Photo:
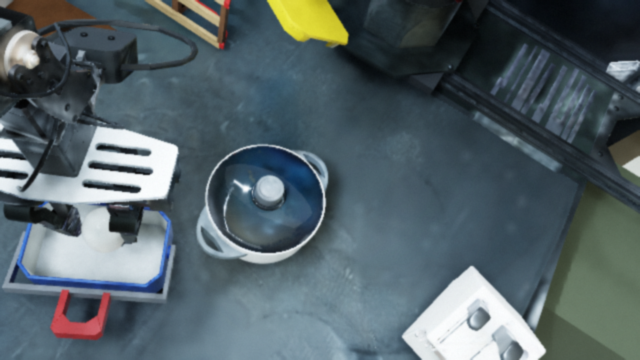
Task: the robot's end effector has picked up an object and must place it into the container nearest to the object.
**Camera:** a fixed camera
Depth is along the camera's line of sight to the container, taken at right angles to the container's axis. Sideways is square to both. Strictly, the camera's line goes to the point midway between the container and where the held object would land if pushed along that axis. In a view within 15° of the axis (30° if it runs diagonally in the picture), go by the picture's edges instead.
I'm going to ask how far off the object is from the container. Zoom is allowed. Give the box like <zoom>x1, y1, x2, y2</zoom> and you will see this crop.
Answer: <zoom>0, 30, 330, 360</zoom>
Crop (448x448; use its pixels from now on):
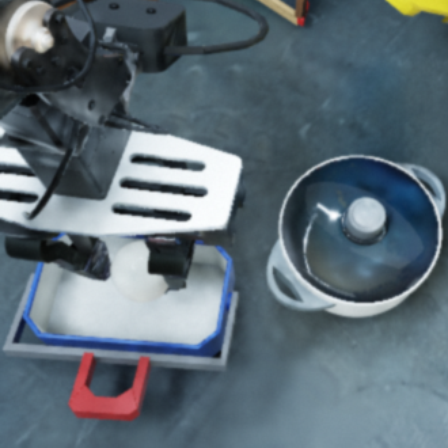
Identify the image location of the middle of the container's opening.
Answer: [132, 286]
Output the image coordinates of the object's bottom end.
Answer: [146, 274]
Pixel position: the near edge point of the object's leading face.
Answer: [159, 298]
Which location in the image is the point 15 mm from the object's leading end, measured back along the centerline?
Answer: [139, 266]
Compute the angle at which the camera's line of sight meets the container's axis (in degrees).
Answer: 21
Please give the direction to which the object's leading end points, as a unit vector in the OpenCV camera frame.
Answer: [-0.08, 0.41, 0.91]
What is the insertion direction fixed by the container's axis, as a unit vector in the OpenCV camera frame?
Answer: [-0.20, 0.41, 0.89]
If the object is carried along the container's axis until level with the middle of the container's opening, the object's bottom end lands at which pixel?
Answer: [149, 280]
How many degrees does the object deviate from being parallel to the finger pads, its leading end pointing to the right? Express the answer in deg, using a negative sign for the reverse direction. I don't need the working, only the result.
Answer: 0
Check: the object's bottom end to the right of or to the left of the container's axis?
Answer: right
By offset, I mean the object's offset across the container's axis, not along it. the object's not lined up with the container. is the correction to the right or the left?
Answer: to the left
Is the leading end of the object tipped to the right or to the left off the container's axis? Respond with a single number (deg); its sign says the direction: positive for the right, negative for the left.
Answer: 6
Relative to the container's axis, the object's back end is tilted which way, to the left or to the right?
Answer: left
